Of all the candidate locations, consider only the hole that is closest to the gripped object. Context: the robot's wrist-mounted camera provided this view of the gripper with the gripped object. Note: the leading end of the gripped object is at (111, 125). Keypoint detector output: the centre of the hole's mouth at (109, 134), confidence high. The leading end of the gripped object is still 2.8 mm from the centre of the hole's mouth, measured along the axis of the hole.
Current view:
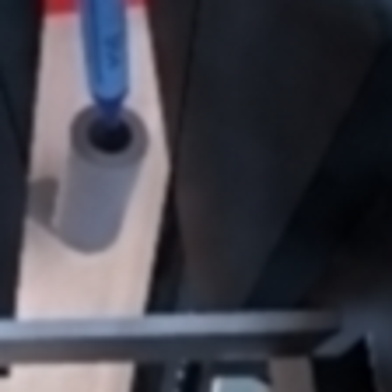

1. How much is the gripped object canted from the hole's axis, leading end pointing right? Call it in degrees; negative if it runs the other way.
11
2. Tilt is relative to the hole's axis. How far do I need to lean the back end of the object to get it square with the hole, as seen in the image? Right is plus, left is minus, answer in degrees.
11°
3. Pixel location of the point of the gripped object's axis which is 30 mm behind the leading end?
(103, 20)
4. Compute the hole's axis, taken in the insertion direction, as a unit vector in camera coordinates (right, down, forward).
[-0.11, 0.58, 0.81]
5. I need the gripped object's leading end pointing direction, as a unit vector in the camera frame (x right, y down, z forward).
[0.07, 0.59, 0.80]
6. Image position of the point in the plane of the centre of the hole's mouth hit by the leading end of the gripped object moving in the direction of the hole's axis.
(109, 133)
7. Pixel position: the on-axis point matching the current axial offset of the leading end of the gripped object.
(111, 126)
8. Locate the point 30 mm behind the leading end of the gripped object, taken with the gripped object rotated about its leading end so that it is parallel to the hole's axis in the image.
(137, 22)
